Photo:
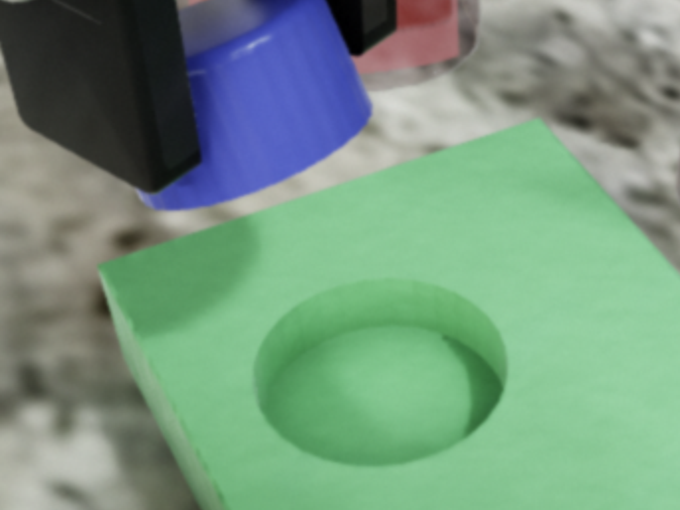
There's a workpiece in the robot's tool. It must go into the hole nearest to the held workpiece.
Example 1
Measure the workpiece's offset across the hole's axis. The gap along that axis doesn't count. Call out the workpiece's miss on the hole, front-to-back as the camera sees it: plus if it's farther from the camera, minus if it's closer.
+11.9 mm
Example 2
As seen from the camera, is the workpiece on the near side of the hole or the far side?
far
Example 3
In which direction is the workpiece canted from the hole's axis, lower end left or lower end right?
right
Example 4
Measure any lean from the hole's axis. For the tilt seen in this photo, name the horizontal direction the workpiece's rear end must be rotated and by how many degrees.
Right, 16°
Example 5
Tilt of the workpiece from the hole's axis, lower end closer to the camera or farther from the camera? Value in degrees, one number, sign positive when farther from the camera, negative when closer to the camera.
-20
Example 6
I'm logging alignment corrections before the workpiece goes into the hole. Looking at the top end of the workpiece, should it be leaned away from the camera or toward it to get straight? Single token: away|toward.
toward
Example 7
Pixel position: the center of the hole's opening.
(381, 366)
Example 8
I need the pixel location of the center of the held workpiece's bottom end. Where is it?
(257, 149)
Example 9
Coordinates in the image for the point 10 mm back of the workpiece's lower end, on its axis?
(223, 76)
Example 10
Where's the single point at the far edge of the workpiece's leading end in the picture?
(267, 108)
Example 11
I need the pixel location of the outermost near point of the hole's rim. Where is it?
(397, 464)
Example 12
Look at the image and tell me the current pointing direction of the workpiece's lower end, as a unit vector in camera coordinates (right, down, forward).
[0.29, 0.83, 0.48]
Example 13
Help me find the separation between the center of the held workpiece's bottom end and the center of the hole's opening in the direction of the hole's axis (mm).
30.5
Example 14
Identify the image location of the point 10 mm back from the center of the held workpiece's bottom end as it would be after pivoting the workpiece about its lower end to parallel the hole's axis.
(246, 84)
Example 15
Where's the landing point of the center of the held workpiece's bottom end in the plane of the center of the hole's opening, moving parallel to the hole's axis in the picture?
(285, 317)
